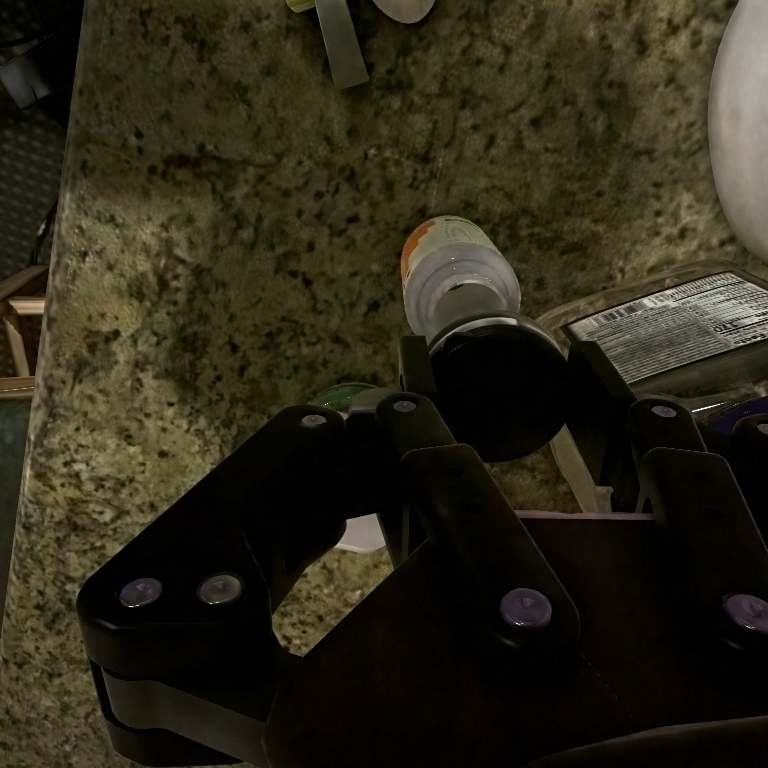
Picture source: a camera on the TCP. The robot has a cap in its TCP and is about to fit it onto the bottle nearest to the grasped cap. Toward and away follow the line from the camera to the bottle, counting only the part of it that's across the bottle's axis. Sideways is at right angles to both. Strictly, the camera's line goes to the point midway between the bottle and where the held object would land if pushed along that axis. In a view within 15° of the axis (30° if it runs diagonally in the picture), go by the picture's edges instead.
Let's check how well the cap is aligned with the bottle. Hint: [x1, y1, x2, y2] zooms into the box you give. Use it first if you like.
[350, 170, 650, 470]
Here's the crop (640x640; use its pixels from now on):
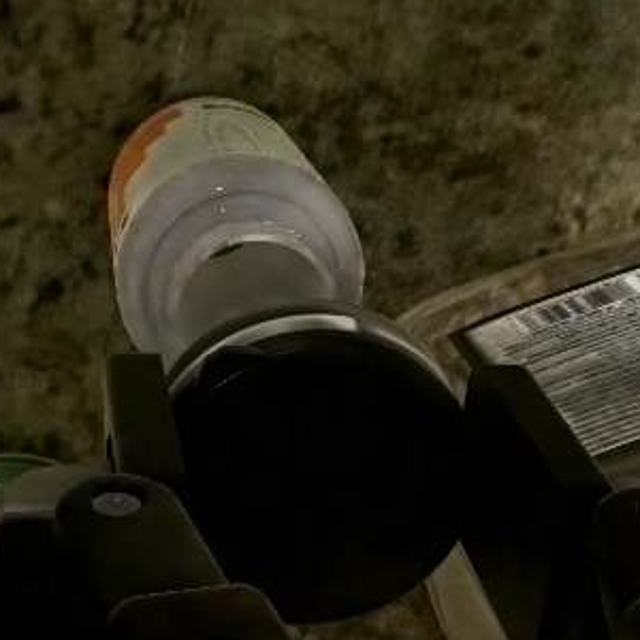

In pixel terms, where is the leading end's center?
(298, 440)

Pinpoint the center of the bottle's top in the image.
(254, 317)

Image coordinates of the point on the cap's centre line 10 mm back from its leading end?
(308, 478)

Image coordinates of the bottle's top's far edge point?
(282, 391)

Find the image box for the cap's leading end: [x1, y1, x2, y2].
[145, 297, 454, 569]

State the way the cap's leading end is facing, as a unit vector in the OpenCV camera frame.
[0.02, -0.47, 0.88]

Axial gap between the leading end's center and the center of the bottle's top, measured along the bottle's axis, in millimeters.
78 mm

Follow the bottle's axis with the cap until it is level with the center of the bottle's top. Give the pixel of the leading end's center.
(233, 274)

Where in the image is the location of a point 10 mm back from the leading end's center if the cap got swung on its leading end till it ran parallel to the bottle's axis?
(310, 472)

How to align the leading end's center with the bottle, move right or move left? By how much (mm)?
1 mm right

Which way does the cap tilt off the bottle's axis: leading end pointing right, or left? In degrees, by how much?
3° right

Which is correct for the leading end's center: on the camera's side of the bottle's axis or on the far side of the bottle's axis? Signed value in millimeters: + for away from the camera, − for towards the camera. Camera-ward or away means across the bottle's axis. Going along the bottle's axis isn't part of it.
-9

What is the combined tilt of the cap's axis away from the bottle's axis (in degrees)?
5
